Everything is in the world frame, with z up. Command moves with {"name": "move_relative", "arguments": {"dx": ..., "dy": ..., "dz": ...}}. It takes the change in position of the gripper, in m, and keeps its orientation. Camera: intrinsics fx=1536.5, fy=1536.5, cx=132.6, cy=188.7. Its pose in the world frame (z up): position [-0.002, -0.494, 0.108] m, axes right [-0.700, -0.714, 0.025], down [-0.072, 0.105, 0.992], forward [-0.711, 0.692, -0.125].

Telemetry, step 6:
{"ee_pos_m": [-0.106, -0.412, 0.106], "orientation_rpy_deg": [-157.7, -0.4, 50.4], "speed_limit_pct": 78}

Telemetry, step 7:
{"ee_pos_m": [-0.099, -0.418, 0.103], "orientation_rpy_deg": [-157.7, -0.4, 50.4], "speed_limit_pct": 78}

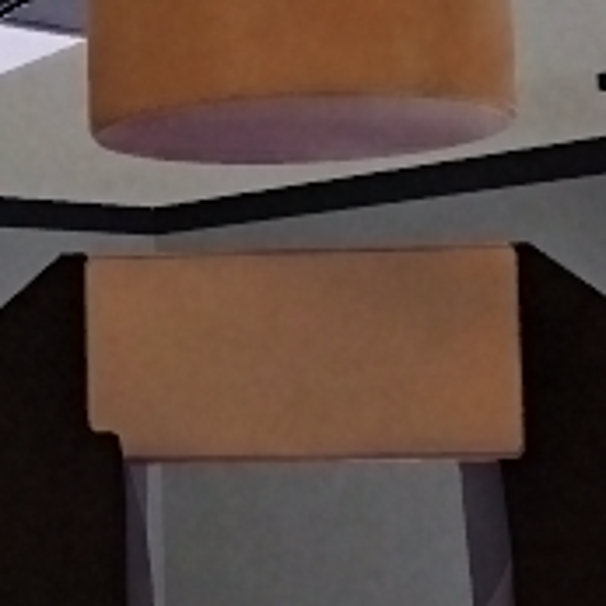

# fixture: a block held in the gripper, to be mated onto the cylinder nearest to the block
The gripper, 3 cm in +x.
{"name": "move_relative", "arguments": {"dx": 0.030, "dy": 0.000, "dz": 0.000}}
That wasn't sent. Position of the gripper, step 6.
[-0.106, -0.412, 0.106]
